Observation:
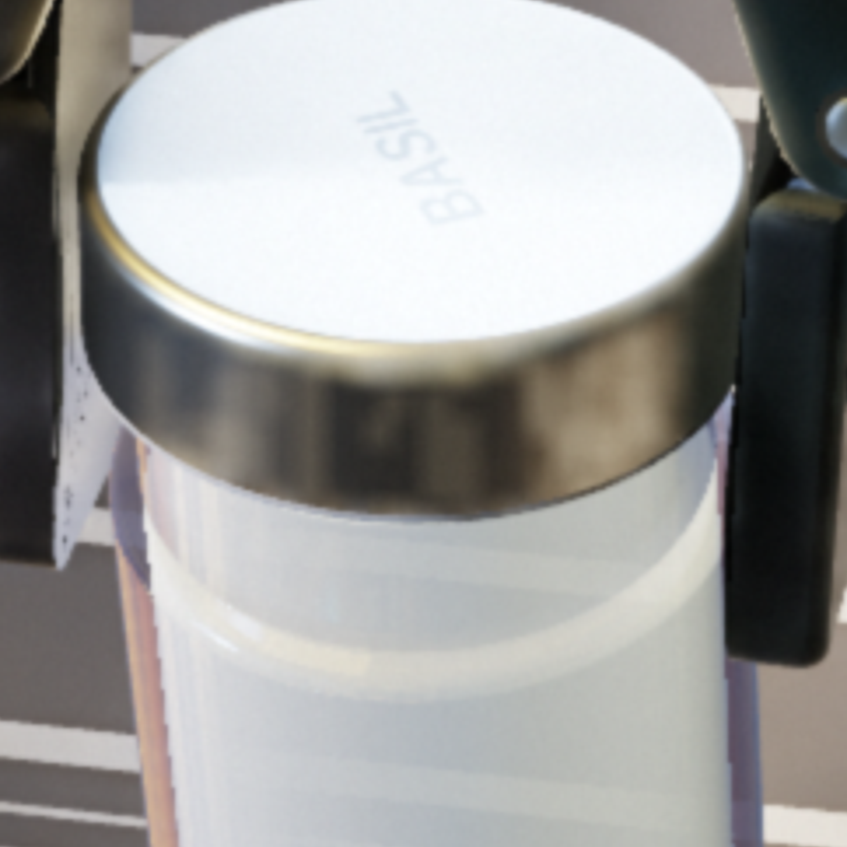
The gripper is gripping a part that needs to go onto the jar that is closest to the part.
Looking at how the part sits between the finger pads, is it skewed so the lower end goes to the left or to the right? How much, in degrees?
0°
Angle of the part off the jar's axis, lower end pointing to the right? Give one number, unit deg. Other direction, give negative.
-4
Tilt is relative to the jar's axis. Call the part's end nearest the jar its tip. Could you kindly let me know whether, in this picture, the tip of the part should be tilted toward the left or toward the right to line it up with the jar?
The tip should be tilted toward the right.
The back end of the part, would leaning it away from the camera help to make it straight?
No
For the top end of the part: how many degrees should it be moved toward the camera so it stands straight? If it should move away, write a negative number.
+9°
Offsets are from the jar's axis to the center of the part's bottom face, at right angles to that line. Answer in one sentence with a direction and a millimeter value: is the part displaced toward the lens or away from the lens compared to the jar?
It is displaced 1.8 mm toward the lens.
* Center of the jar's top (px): (426, 445)
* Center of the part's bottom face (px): (414, 330)
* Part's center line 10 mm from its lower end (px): (414, 207)
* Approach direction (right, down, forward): [0.09, 0.73, 0.68]
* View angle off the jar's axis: 46°
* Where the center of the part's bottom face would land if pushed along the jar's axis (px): (424, 464)
